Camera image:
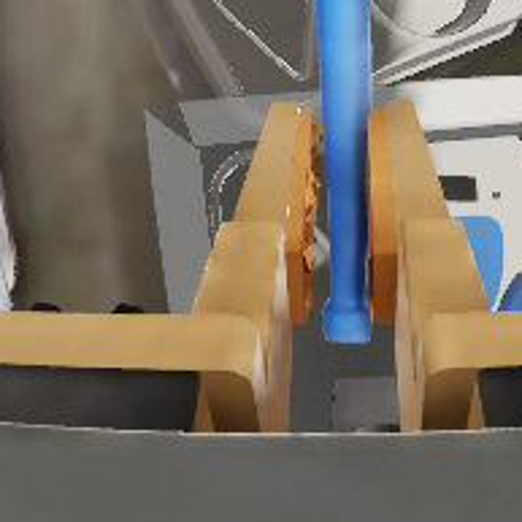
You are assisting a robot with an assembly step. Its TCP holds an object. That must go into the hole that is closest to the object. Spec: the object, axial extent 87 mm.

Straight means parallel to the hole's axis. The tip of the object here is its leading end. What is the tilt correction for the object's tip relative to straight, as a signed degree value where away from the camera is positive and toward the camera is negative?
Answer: -9°
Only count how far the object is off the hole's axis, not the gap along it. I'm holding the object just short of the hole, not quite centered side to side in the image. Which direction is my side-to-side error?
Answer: Leftward.
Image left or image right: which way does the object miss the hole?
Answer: Image left
